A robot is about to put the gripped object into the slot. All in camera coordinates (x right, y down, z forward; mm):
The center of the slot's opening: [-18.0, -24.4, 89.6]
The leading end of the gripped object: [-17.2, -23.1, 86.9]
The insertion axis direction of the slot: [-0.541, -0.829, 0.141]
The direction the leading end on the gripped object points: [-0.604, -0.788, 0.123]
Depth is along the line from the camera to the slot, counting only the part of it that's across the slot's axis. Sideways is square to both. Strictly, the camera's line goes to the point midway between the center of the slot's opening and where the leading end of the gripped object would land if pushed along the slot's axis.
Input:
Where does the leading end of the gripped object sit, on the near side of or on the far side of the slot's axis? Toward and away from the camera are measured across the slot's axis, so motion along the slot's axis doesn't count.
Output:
near side

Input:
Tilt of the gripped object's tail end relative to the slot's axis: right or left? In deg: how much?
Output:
right, 4°

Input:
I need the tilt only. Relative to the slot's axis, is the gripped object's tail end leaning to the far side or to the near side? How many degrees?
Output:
far side, 1°

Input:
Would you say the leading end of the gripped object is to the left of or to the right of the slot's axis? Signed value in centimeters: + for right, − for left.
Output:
-0.01
